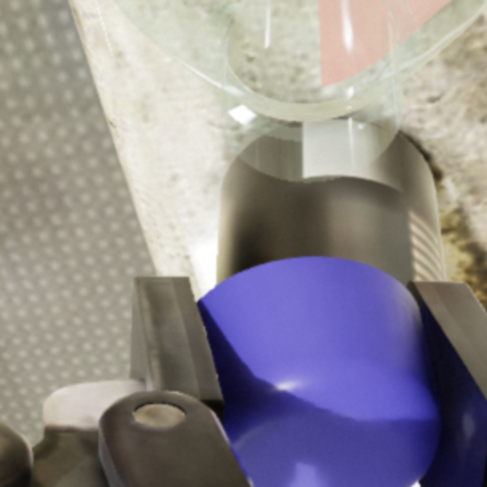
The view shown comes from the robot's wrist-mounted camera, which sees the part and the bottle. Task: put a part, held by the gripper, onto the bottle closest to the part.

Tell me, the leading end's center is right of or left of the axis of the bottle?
left
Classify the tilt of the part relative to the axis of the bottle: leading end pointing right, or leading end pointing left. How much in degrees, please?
6° left
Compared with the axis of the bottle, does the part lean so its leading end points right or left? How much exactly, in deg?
6° left
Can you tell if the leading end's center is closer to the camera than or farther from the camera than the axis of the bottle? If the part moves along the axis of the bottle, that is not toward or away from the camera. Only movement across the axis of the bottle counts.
farther
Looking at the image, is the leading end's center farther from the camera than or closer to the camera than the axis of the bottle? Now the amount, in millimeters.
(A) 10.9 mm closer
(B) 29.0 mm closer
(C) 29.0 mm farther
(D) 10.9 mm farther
D
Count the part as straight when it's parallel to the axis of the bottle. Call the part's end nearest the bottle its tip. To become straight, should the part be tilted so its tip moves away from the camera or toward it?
It should be tilted so its tip moves away from the camera.
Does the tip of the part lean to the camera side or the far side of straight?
It leans to the camera side, by 3°.
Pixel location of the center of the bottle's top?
(310, 113)
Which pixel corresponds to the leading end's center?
(298, 339)
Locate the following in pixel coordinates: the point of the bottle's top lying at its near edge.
(309, 35)
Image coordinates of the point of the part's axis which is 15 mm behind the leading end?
(312, 432)
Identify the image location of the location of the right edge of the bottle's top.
(404, 109)
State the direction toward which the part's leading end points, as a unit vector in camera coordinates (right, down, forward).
[0.00, -0.74, 0.67]
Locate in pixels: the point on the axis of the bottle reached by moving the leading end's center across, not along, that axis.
(313, 278)
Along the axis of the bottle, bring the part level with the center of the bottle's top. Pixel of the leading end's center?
(296, 173)
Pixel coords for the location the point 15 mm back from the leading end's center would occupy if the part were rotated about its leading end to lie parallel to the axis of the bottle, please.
(299, 429)
